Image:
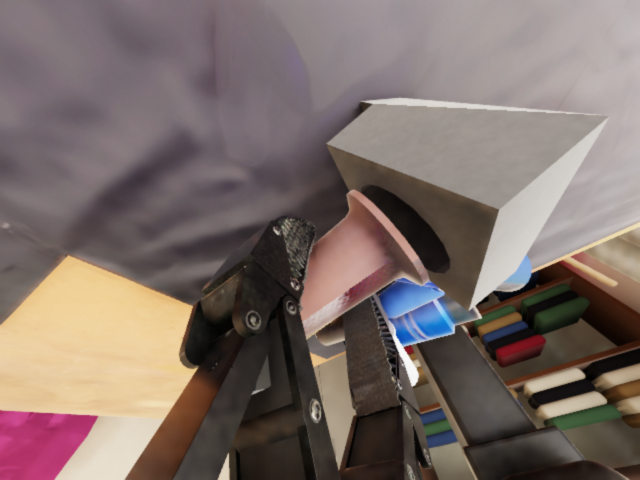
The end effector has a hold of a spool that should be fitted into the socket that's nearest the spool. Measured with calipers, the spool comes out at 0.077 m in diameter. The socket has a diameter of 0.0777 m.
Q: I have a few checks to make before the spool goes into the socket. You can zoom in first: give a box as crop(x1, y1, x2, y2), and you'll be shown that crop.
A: crop(250, 130, 500, 380)
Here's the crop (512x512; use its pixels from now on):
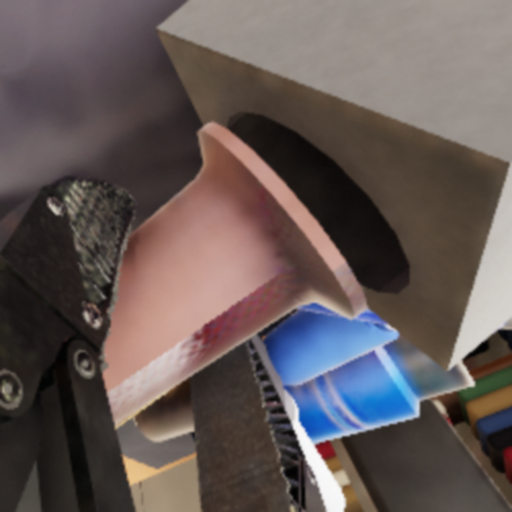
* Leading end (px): (278,215)
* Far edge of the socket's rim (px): (280,223)
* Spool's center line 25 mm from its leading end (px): (218,259)
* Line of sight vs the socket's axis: 72°
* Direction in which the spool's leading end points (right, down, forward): [0.78, -0.61, -0.12]
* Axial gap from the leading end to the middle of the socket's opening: 9.6 mm
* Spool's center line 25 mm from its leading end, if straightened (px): (221,263)
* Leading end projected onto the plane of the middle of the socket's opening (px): (299,196)
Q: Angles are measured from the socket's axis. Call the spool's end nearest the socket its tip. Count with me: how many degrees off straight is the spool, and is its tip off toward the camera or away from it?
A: 6 degrees, toward the camera.
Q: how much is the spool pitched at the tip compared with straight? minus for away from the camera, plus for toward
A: +6°
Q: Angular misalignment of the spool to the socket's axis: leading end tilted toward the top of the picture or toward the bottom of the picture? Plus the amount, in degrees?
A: Down, 4°
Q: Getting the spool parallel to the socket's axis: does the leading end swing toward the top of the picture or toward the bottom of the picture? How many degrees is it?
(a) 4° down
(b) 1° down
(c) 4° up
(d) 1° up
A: c
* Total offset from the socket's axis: 4.1 mm
